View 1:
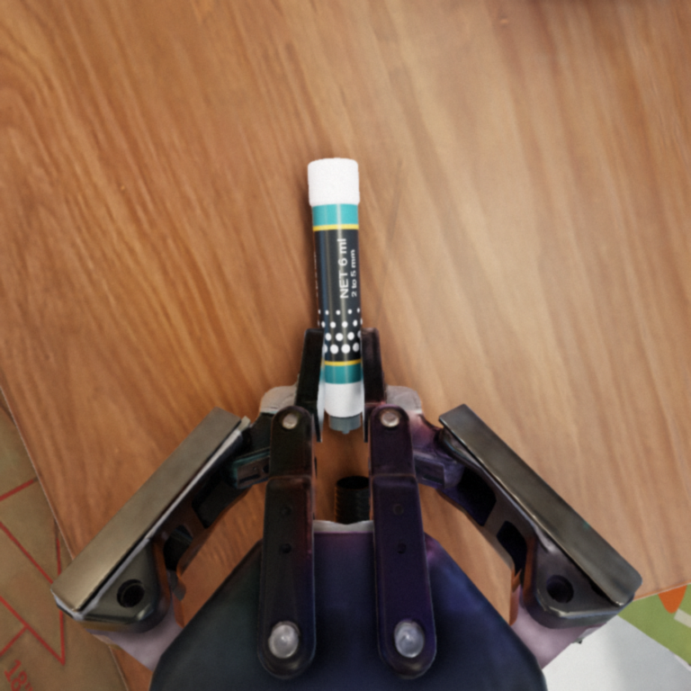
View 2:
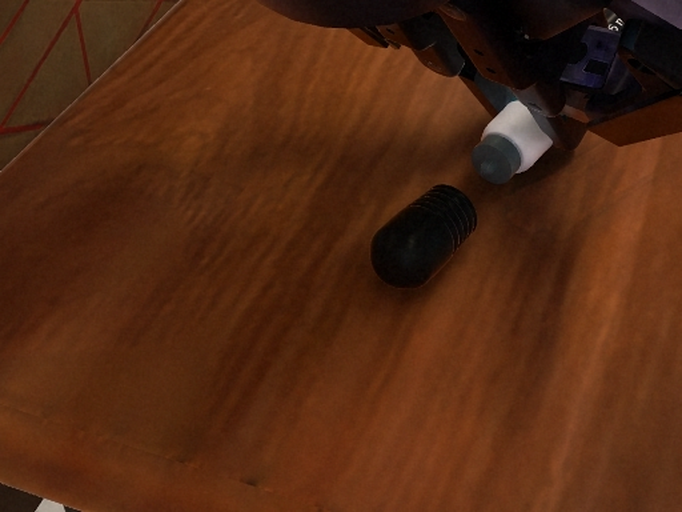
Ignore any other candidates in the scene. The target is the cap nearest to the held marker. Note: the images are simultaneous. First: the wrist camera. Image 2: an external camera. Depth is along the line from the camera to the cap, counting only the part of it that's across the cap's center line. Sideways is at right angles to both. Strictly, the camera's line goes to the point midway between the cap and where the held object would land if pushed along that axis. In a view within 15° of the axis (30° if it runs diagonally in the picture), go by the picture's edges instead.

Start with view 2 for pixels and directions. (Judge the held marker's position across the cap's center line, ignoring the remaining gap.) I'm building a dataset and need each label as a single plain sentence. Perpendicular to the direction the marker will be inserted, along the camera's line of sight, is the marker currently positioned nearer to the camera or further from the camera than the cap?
It is positioned further from the camera.
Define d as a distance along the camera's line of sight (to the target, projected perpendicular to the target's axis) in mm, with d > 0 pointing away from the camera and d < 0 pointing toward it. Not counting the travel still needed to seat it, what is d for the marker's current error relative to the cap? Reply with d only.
1.9
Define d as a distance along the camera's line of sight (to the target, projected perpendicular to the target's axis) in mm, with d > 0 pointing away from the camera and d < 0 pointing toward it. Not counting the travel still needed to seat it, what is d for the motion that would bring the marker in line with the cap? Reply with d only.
-1.9
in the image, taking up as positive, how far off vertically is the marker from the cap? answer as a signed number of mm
+1.7 mm
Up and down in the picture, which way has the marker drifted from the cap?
Up
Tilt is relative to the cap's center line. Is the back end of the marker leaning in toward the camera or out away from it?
toward
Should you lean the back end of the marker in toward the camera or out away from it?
away
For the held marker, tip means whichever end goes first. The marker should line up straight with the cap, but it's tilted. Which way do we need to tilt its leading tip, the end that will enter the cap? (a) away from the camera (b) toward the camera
b
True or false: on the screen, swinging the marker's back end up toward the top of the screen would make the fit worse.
True
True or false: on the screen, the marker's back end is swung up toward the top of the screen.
True
